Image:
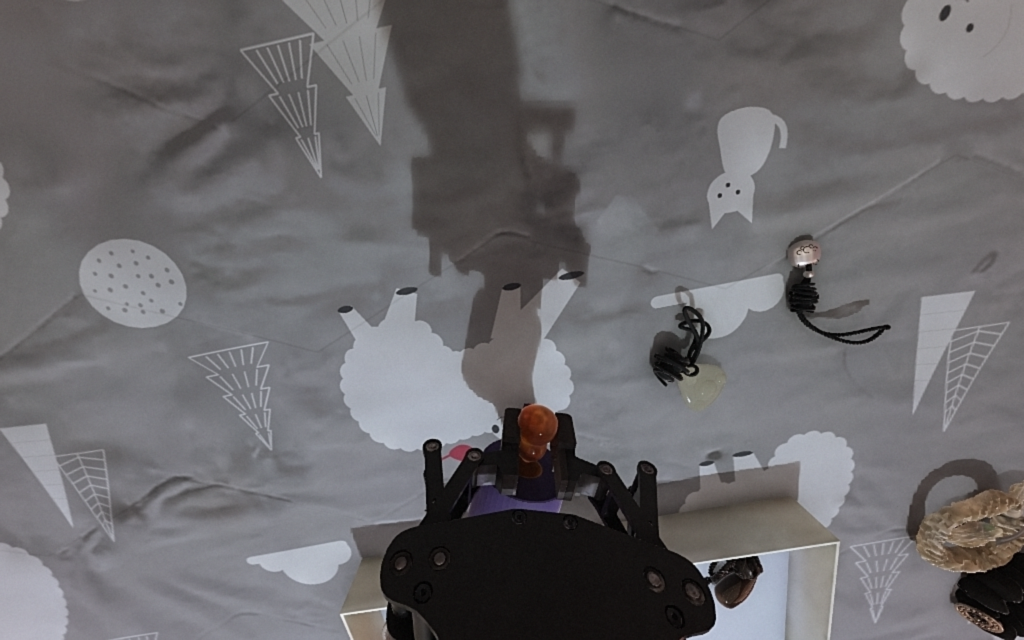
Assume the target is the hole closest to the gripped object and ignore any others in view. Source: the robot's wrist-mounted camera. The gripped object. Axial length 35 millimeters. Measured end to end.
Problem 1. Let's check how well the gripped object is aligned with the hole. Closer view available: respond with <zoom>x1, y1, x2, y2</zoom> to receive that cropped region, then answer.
<zoom>460, 340, 620, 500</zoom>
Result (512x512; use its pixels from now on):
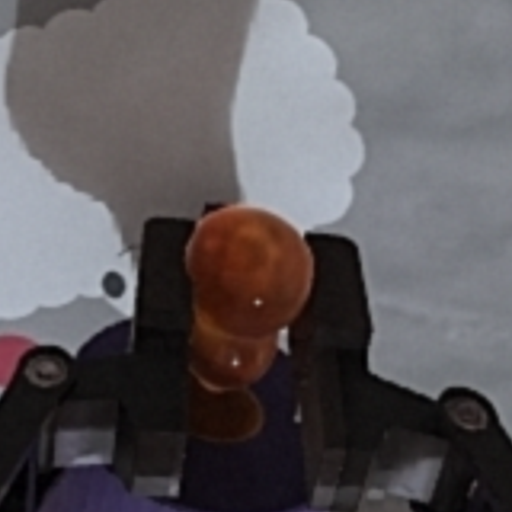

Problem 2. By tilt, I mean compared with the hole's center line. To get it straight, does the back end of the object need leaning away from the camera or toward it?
Away from the camera

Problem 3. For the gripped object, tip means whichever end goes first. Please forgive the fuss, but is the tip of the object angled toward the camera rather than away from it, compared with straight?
No

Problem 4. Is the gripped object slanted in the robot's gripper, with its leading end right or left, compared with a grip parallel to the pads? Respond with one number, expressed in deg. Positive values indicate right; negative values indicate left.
-3

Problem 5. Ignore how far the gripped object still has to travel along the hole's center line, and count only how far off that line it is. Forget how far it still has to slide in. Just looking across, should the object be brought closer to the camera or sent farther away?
closer

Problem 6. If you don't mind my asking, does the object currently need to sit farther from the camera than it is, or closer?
closer
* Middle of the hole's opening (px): [206, 402]
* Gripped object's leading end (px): [214, 382]
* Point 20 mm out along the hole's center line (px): [236, 288]
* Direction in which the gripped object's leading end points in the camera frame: [-0.14, 0.82, 0.55]
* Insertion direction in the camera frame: [-0.21, 0.95, 0.24]
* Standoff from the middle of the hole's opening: 1.9 mm
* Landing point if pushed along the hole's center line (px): [211, 392]
